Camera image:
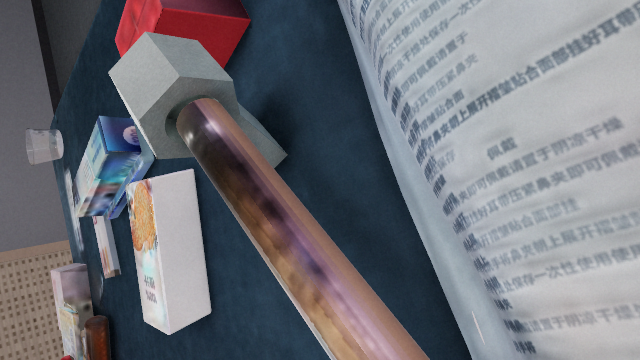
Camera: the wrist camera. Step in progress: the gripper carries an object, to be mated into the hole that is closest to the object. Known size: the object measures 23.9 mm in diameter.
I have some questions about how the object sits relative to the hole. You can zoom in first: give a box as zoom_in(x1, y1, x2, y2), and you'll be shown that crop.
zoom_in(140, 70, 320, 250)
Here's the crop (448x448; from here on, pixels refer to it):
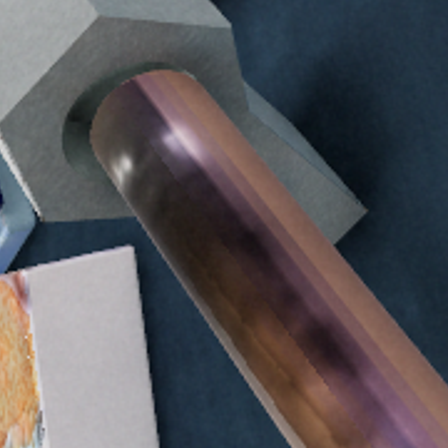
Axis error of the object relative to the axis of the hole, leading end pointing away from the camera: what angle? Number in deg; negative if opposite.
0.9
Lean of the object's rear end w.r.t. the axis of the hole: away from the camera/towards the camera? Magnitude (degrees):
0.9 degrees towards
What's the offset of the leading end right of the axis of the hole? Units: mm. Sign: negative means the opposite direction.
2.5
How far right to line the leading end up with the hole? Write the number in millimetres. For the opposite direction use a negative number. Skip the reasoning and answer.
-2.5
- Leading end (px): [149, 120]
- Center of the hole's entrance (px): [137, 126]
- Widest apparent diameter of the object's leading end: 127 px
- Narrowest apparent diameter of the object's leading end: 96 px
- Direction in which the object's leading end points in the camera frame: [-0.58, -0.65, 0.50]
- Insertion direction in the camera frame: [-0.58, -0.65, 0.48]
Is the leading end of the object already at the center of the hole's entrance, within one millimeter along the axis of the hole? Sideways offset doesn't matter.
Yes
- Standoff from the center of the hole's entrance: 0.4 mm
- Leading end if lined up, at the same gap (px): [138, 127]
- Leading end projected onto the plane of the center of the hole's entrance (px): [148, 119]
